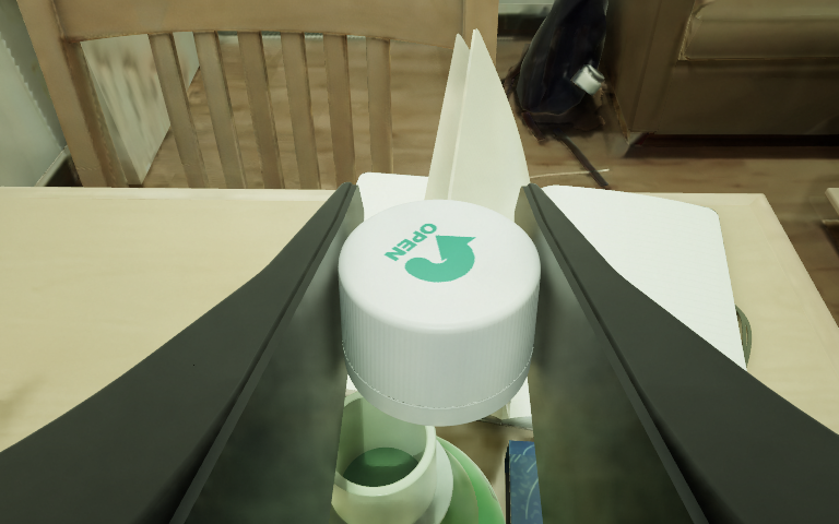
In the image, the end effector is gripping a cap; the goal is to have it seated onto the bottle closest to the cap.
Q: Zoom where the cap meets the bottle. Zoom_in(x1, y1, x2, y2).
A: zoom_in(280, 154, 650, 524)
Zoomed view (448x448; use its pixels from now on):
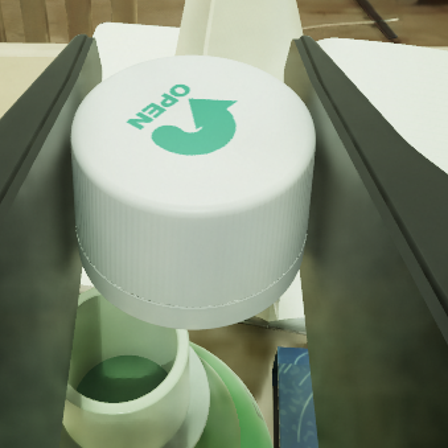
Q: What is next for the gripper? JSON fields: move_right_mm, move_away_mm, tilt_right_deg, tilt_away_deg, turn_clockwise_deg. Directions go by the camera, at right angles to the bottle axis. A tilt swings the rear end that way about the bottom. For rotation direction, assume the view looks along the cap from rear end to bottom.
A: {"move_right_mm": -12.5, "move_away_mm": 3.3, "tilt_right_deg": -1, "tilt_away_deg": -5, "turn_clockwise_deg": 0}
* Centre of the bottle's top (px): (117, 343)
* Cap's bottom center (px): (190, 235)
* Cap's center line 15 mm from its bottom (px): (192, 155)
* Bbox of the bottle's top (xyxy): [44, 281, 190, 415]
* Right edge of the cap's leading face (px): (301, 228)
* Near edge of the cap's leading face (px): (203, 330)
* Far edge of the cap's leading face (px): (180, 159)
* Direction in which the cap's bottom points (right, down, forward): [0.01, 0.76, 0.65]
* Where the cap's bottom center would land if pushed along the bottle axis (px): (190, 355)
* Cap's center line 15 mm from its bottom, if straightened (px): (190, 162)
